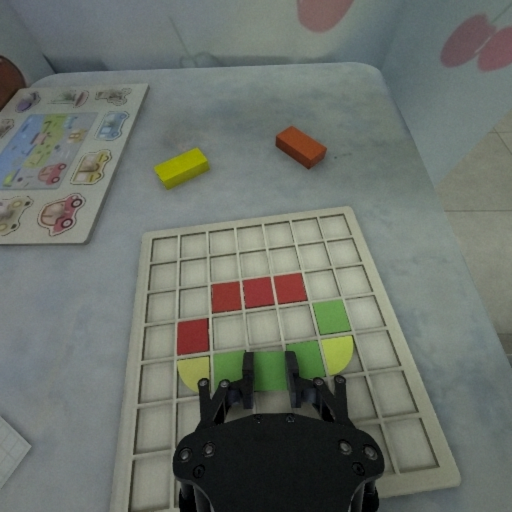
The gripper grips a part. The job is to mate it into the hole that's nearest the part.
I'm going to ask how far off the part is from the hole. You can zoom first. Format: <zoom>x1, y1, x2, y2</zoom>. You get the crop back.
<zoom>230, 300, 340, 410</zoom>
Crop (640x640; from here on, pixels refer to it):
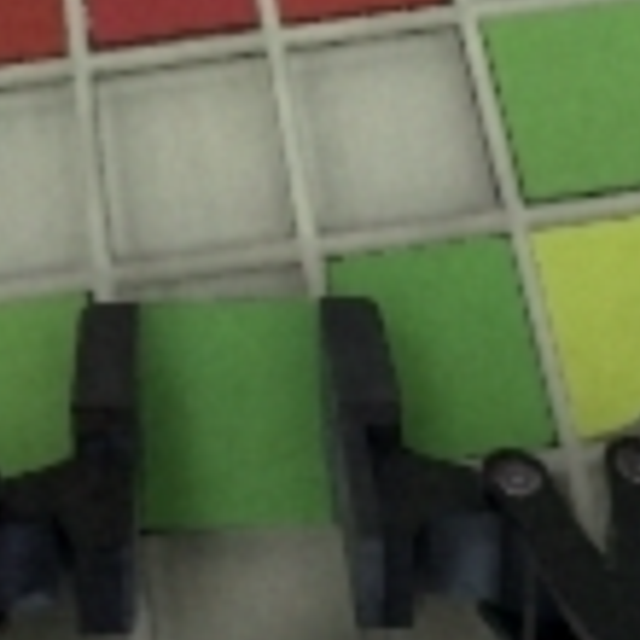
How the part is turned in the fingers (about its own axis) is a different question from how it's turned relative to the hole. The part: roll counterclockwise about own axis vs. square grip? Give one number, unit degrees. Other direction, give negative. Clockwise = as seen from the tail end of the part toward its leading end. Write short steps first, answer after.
Across its leading end, its midline runs from (132, 408) to (328, 405)
Square in the fingers, that would run from (132, 409) to (328, 405)
So it's rolled about 0°
=> 0
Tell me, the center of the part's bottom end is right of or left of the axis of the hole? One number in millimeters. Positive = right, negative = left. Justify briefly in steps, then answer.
Leading end at (230, 407), hole at (223, 381)
Gap along the axis ≈ 2.6 mm
Pushed straight in, it lands at (230, 406)
Its miss has a component of 6.3 px right
Scale that way ≈ 7.48 px/mm
Offset = 6.3 / 7.48 = 0.8 mm
=> 0.8
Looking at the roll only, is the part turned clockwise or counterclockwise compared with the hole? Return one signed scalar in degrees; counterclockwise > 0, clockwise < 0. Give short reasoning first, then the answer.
Across its leading end, its midline runs from (132, 408) to (328, 405)
Matched to the hole, that would run from (133, 421) to (327, 393)
So it's rolled about 7° clockwise
=> -7
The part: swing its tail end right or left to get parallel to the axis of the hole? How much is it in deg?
Hard to tell from this view: somewhere between 17 degrees left and 32 degrees right. I'd look again from closer, or from another side.
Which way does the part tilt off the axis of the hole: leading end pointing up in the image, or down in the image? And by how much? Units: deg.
Can't tell exactly from this view: probably between 8 degrees up and 35 degrees down. I'd look again from closer, or from another side.
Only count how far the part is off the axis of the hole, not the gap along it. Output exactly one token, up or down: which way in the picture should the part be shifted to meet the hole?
up
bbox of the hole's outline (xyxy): [113, 260, 340, 510]
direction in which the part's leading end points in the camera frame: [0.03, 0.38, 0.92]
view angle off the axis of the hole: 2 degrees
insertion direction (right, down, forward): [0.04, 0.43, 0.90]
